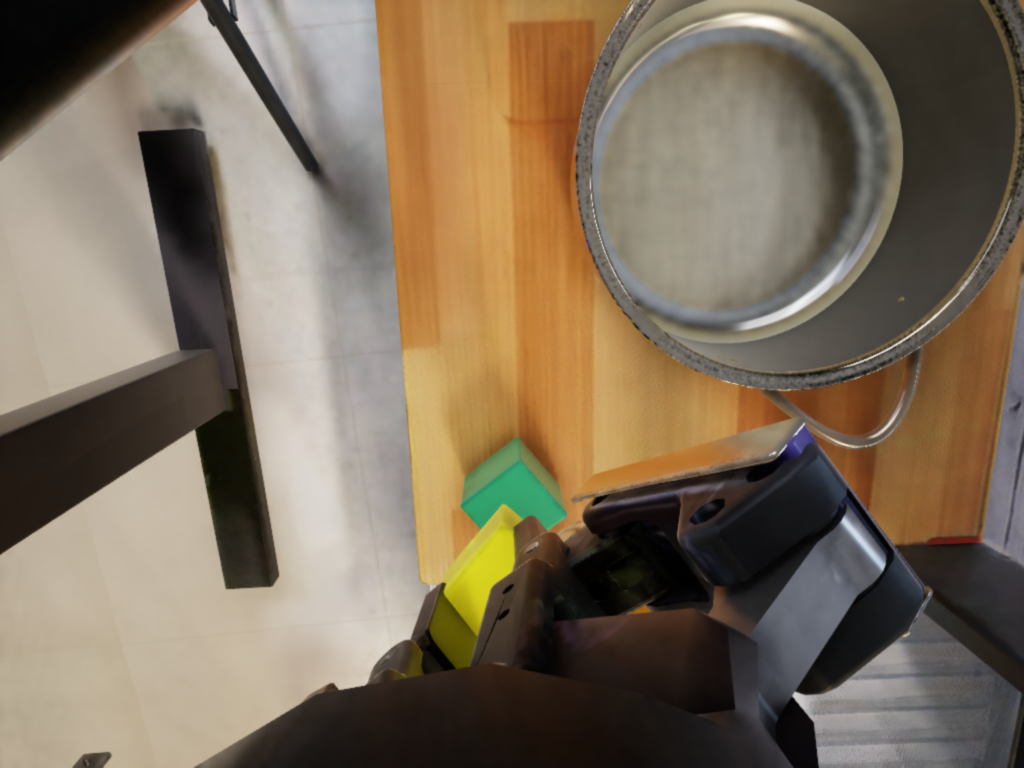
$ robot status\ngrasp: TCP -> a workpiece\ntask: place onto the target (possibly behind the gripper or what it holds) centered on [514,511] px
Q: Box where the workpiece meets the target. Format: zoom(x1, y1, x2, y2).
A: zoom(380, 350, 660, 630)
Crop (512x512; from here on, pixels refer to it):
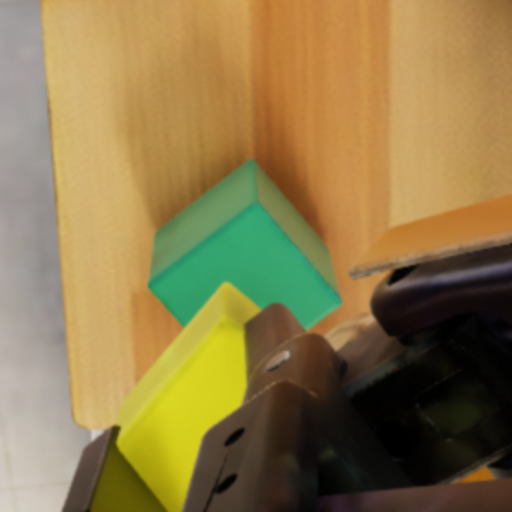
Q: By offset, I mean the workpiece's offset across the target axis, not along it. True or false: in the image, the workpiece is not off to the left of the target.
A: False
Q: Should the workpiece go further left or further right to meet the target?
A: right
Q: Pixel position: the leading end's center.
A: (235, 393)
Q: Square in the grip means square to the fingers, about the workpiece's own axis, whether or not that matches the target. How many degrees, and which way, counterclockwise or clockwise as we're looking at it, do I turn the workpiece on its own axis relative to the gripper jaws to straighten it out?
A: 12 degrees clockwise
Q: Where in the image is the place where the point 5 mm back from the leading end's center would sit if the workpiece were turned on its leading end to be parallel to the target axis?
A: (236, 408)
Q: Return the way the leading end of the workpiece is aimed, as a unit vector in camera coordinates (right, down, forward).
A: [0.00, -0.01, 1.00]
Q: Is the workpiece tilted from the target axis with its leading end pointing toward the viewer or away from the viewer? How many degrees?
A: away, 13 deg
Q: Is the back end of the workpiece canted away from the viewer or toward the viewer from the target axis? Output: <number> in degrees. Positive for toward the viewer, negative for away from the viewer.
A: +13
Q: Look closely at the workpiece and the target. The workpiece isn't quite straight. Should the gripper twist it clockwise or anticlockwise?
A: clockwise
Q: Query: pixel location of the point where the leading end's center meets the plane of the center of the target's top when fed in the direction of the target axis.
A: (232, 313)
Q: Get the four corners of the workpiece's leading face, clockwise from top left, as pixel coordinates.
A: (226, 278), (350, 383), (244, 508), (119, 402)
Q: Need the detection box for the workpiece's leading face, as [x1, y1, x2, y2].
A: [119, 278, 350, 508]
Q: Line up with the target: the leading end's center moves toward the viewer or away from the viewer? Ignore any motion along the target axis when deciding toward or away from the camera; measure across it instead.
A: toward
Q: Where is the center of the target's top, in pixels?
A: (245, 295)
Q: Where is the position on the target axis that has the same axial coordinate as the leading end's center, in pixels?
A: (250, 373)
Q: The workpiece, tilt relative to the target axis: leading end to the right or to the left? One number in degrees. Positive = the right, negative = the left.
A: +1
